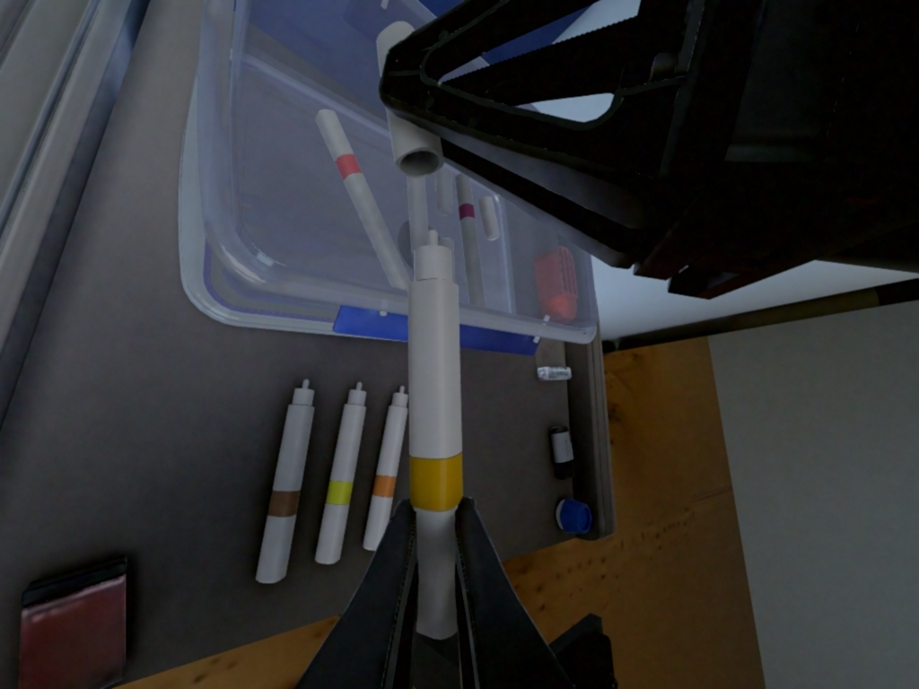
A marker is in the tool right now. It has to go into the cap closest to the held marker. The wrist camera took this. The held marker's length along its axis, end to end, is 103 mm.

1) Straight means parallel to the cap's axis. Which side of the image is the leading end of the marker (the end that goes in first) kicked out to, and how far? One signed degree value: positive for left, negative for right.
-8°

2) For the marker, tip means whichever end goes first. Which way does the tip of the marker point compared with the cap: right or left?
Right

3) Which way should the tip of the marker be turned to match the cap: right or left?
Left

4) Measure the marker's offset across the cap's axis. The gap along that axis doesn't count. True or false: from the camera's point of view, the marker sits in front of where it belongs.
False
